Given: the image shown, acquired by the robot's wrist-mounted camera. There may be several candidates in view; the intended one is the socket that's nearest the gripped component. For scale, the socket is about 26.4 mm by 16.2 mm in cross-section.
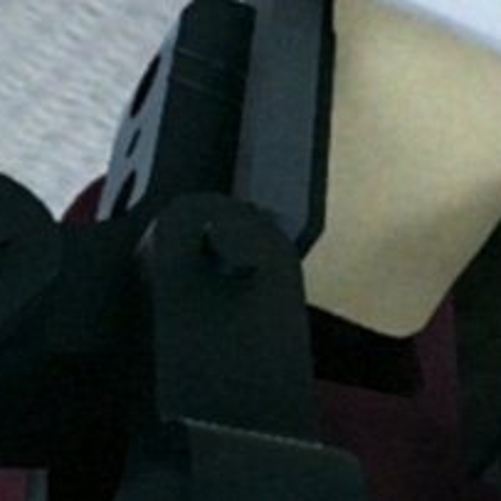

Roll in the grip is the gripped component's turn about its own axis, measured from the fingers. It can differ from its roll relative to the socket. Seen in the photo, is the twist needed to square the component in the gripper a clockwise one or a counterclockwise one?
It's a counterclockwise twist.

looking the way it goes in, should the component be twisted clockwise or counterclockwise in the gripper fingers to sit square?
counterclockwise

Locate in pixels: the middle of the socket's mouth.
(318, 330)

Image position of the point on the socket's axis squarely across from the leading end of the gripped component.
(372, 244)

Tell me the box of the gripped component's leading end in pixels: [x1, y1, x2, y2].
[200, 191, 415, 341]

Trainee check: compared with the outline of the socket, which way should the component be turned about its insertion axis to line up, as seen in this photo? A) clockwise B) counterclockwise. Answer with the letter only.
B

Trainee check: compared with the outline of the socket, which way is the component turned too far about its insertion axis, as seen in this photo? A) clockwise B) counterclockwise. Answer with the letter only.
A

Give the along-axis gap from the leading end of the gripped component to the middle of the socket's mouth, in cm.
1.4

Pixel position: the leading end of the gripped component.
(310, 265)

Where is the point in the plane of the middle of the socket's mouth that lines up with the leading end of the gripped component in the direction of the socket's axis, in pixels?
(255, 354)

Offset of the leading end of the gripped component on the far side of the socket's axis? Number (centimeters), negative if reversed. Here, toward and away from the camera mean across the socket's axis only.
-1.0

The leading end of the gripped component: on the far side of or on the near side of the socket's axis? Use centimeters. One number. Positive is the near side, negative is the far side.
1.0

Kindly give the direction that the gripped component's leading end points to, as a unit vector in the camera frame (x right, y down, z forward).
[-0.52, 0.76, 0.39]

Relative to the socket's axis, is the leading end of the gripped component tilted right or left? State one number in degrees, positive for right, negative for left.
-1

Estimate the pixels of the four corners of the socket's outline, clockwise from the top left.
(205, 255), (405, 306), (430, 403), (217, 356)

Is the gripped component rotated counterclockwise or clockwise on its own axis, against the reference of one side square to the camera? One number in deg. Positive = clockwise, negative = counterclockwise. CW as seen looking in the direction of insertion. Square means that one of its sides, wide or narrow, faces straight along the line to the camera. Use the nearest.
-19
